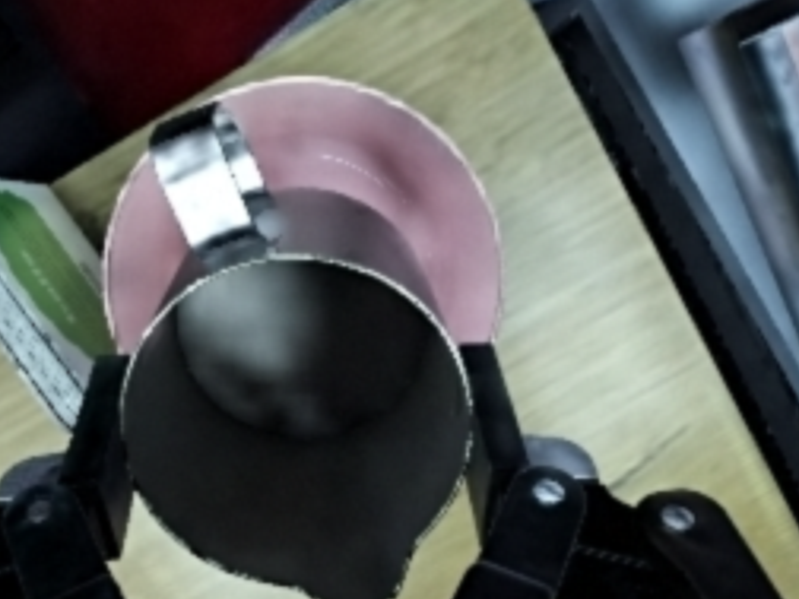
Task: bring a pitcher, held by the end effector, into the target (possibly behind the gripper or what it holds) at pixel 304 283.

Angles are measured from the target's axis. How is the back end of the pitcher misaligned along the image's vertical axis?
Tilted down
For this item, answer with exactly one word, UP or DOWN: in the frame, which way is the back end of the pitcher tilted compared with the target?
DOWN
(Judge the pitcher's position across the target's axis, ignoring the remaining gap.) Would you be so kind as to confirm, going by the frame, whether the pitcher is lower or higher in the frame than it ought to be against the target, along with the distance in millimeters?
Lower, 9 mm
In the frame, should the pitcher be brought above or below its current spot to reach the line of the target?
Above
